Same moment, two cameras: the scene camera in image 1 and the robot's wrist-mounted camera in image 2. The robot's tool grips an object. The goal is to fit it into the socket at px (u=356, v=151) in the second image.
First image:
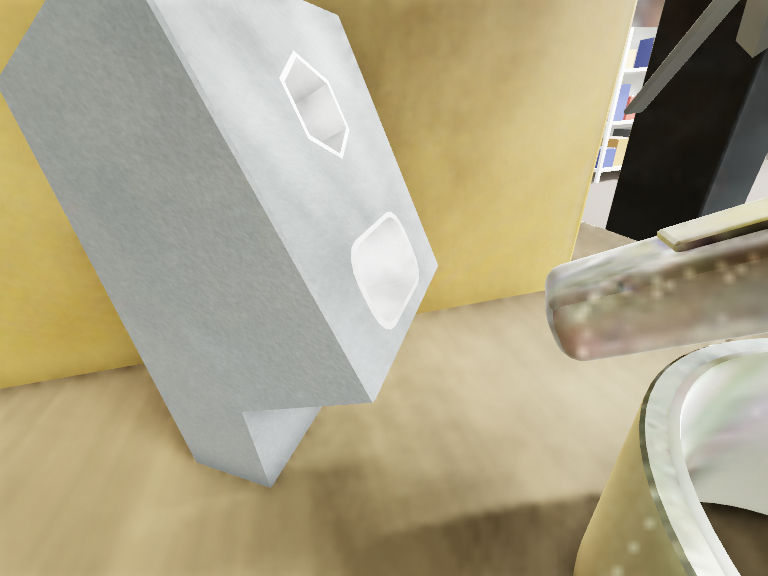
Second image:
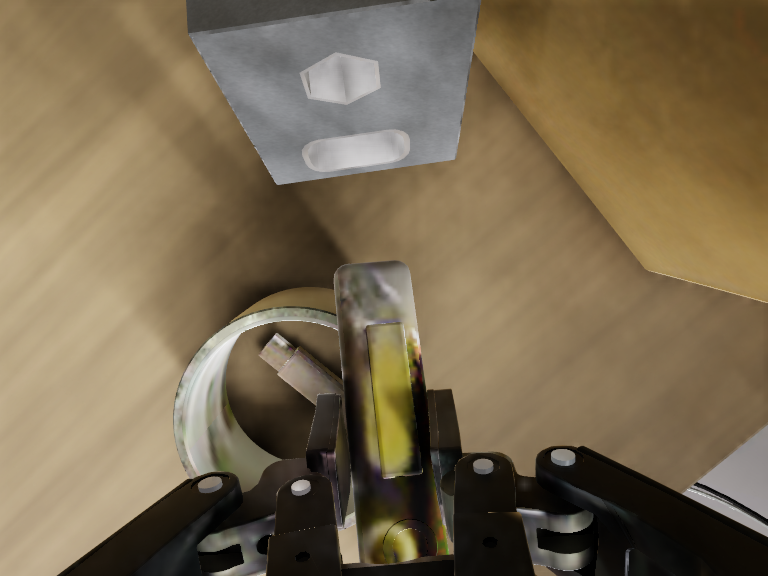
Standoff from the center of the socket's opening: 31.1 mm

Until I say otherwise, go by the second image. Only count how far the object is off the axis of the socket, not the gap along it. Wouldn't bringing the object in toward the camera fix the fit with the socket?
Yes

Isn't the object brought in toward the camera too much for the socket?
No

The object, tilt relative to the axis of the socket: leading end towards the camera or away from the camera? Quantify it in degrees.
5 degrees away
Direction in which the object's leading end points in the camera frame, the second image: [-0.11, -0.94, 0.32]
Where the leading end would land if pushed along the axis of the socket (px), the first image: (420, 335)
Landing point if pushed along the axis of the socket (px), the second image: (359, 179)
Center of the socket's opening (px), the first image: (390, 265)

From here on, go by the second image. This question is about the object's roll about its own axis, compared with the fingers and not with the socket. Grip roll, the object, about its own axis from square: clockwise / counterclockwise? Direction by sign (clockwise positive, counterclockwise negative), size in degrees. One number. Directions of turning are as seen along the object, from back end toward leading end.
8
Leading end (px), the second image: (370, 265)
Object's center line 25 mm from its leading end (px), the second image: (378, 338)
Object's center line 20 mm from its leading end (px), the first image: (663, 287)
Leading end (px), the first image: (549, 313)
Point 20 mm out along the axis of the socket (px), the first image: (471, 242)

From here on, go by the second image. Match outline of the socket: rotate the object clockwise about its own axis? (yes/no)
No

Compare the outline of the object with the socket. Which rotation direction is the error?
Clockwise

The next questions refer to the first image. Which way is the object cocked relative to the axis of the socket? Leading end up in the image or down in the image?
Down
